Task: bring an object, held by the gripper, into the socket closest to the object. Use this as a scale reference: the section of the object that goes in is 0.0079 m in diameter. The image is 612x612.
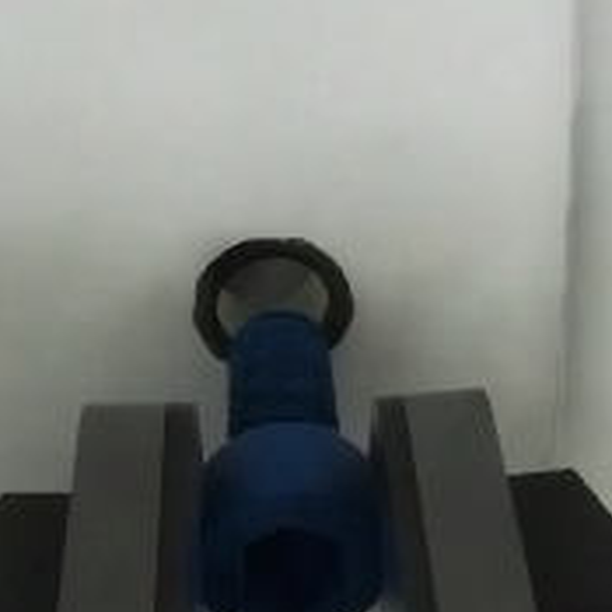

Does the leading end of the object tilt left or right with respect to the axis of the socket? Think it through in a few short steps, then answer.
Leading end at [279, 350]
20 mm back along its center line: [287, 498]
If it were straight, that would be at [307, 500]
The difference has a component of 19.1 px left
At about 15.2 px/mm, that's 19.1 / 15.2 = 1.3 mm
Its rear end leans asin(1.3 / 20) = 4° that way, so its leading end points right
=> right

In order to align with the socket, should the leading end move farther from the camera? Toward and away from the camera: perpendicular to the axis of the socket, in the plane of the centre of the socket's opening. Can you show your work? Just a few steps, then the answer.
Leading end at [279, 350], socket at [273, 307]
Gap along the axis ≈ 2.2 mm
Pushed straight in, it lands at [276, 337]
Its miss has a component of 29.6 px farther from the camera
Scale that way ≈ 10.77 px/mm
Offset = 29.6 / 10.77 = 2.7 mm
=> no
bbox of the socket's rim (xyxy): [217, 257, 328, 355]
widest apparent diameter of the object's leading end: 100 px
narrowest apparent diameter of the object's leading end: 86 px
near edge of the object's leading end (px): [270, 307]
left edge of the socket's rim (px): [217, 317]
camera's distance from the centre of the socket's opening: 10.6 cm
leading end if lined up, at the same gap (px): [275, 320]
